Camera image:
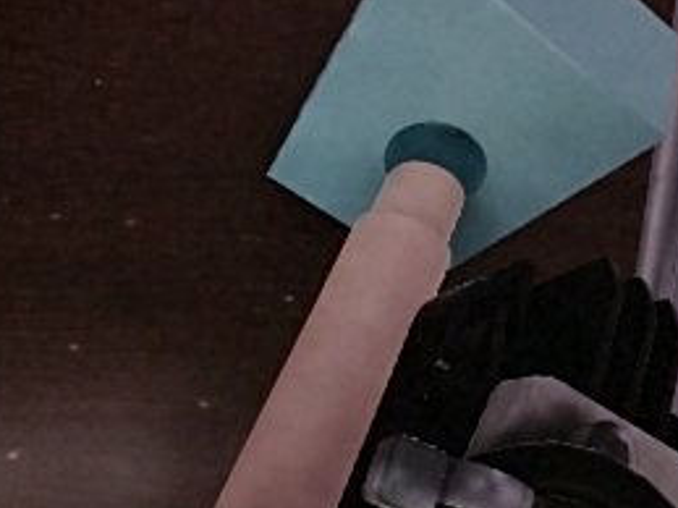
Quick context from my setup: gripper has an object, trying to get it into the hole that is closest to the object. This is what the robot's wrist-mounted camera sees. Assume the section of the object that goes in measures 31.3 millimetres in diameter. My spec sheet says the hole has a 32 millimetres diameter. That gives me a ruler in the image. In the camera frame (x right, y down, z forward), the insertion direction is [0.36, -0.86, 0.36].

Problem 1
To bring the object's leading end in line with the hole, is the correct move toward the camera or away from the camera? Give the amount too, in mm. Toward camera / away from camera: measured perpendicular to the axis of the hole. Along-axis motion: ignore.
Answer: Toward, 3 mm

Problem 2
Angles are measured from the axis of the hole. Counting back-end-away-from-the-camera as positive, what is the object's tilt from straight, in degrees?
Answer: 11 degrees

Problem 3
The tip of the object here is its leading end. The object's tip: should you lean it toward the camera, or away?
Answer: away

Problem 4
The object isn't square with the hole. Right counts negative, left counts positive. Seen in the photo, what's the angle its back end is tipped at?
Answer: 4°

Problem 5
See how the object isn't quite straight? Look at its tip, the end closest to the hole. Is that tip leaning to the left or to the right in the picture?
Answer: Right

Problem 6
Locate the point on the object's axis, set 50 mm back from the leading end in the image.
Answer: (363, 326)

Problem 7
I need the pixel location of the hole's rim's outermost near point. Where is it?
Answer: (448, 124)

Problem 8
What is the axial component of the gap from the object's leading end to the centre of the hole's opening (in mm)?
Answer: 5 mm

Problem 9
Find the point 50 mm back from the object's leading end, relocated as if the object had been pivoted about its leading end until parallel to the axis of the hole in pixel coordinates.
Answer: (379, 318)

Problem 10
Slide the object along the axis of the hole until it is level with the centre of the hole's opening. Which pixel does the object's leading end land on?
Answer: (431, 174)
